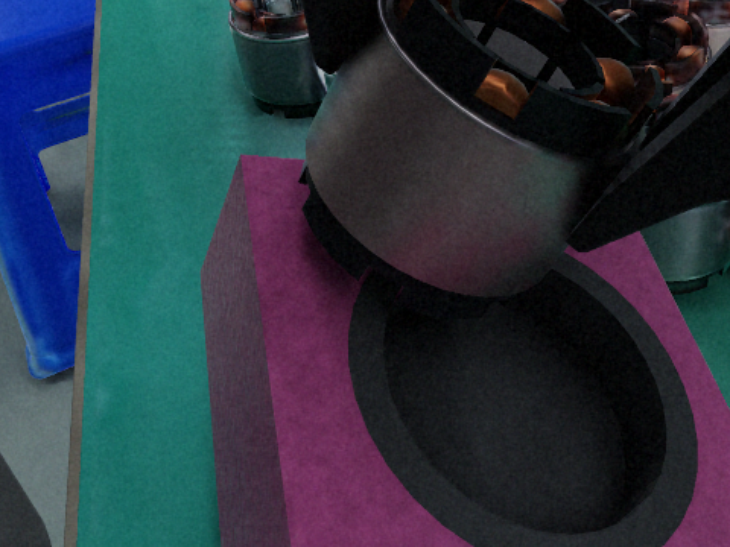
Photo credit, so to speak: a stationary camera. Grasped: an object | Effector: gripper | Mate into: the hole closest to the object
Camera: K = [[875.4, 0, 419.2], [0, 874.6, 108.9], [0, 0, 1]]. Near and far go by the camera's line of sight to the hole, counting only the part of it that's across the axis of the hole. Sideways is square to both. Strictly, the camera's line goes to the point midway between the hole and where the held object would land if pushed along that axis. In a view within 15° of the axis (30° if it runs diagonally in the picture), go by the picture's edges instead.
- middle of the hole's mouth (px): (528, 375)
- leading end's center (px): (413, 220)
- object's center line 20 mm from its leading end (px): (471, 130)
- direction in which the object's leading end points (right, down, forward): [-0.44, 0.75, 0.49]
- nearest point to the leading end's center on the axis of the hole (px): (547, 352)
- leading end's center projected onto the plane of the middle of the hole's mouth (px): (400, 244)

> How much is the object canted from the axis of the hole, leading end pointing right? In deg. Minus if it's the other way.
-1

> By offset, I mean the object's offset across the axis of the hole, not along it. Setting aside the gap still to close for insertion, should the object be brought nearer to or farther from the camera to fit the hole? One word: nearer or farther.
nearer

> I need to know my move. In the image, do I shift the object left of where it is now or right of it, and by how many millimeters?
Right of it, 29.0 mm

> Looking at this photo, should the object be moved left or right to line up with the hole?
It should be moved right.

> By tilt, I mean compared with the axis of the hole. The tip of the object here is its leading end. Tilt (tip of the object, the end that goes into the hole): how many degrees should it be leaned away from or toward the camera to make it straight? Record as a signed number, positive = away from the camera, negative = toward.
9°

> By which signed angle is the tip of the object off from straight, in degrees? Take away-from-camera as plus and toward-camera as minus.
-9°
